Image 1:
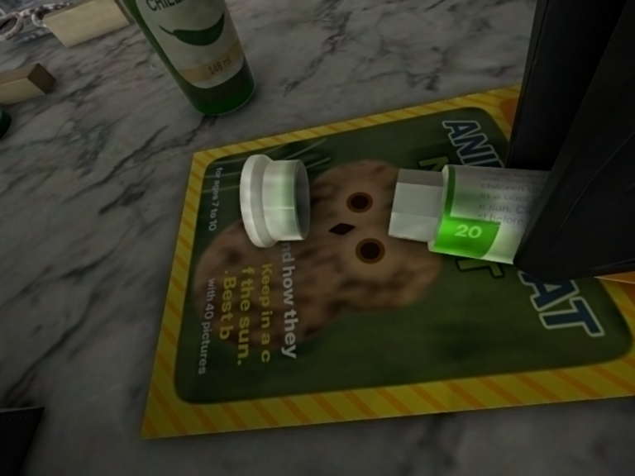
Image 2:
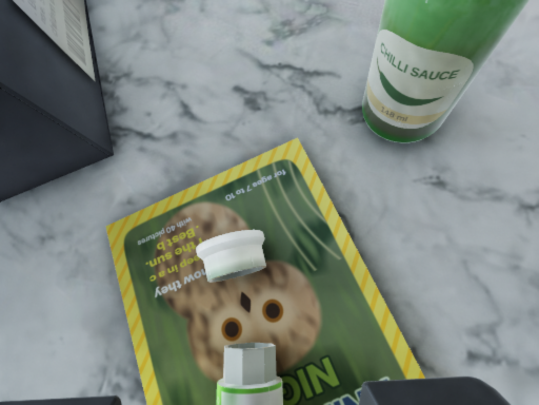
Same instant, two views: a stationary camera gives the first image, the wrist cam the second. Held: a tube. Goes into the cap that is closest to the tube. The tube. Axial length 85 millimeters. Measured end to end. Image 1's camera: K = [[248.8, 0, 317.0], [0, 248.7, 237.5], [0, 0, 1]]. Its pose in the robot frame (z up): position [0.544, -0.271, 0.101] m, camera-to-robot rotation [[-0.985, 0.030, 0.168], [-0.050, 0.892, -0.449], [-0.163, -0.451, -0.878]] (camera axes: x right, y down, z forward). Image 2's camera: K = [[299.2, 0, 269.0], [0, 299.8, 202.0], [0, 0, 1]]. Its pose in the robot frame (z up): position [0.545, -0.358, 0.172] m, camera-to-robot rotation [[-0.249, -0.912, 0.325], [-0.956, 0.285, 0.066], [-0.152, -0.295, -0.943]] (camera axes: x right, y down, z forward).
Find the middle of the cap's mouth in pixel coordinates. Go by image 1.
(303, 200)
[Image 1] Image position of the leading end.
(393, 204)
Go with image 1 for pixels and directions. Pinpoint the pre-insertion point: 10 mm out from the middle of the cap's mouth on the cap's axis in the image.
(330, 199)
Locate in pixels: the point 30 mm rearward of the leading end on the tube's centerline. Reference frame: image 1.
(491, 215)
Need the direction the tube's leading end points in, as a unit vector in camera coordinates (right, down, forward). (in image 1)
[-0.94, -0.16, 0.29]
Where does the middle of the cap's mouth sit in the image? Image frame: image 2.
(237, 274)
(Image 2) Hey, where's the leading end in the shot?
(249, 345)
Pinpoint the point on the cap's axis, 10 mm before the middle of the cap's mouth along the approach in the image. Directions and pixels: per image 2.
(242, 295)
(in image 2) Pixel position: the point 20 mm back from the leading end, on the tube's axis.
(249, 396)
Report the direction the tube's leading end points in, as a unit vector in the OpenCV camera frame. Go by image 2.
[-0.03, -0.94, 0.33]
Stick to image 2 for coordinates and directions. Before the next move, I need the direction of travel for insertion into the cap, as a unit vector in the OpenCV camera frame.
[-0.25, -0.92, 0.30]
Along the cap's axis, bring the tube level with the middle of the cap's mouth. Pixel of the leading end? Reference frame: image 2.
(234, 275)
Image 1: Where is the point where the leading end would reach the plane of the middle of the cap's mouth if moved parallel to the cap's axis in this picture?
(303, 207)
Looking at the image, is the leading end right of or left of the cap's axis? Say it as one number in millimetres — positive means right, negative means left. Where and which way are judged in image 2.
-1.8
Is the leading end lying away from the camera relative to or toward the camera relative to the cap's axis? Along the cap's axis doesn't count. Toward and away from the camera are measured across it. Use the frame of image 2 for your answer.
away
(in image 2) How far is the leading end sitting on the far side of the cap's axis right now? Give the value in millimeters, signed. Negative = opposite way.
1.6
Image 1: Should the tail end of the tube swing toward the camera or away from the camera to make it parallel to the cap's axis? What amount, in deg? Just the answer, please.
away, 10 deg
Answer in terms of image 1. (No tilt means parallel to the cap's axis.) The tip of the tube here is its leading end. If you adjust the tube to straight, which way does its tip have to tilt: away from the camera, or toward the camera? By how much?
Toward the camera, 10 degrees
